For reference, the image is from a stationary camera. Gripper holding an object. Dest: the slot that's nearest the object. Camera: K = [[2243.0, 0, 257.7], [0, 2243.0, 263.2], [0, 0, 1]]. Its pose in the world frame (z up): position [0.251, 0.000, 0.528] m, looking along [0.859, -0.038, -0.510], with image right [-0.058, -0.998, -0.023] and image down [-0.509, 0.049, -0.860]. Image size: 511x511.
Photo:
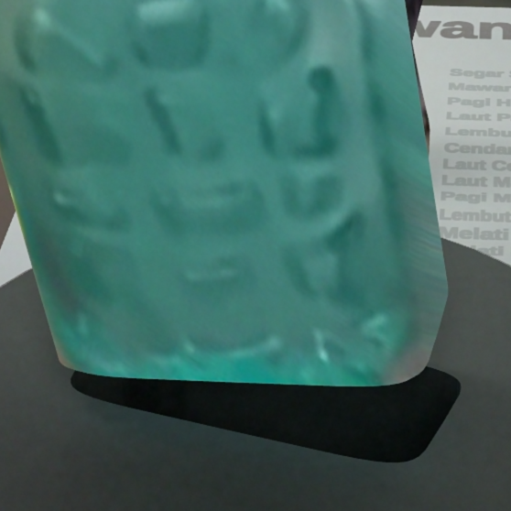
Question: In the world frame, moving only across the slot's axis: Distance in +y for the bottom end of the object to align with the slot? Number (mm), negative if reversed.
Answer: -1.5
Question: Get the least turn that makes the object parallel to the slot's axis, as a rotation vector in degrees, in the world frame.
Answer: [9, 6, 0]
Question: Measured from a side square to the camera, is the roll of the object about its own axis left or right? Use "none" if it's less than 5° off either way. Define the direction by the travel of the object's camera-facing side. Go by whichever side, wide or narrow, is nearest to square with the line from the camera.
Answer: left
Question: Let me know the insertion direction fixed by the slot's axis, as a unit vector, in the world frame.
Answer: [0.00, 0.00, -1.00]
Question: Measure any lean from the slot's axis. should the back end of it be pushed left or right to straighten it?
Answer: right
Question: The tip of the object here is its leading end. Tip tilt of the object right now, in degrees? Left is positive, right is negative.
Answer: -8.5°
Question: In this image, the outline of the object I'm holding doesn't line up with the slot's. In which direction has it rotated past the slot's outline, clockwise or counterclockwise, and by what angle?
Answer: Counterclockwise, 7.8°.
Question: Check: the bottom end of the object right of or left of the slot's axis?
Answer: left
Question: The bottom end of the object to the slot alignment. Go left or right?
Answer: right
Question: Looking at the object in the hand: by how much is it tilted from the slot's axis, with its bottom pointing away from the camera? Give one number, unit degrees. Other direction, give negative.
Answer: 6.1
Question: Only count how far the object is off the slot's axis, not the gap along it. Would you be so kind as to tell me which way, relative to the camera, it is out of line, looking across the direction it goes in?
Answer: Toward the camera
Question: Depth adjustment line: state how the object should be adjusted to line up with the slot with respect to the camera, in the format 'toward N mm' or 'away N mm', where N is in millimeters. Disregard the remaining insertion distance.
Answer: away 2.4 mm
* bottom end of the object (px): [254, 330]
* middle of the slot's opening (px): [264, 382]
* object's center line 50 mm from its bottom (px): [195, 63]
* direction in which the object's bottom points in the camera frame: [0.17, 0.79, 0.59]
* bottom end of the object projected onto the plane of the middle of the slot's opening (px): [256, 391]
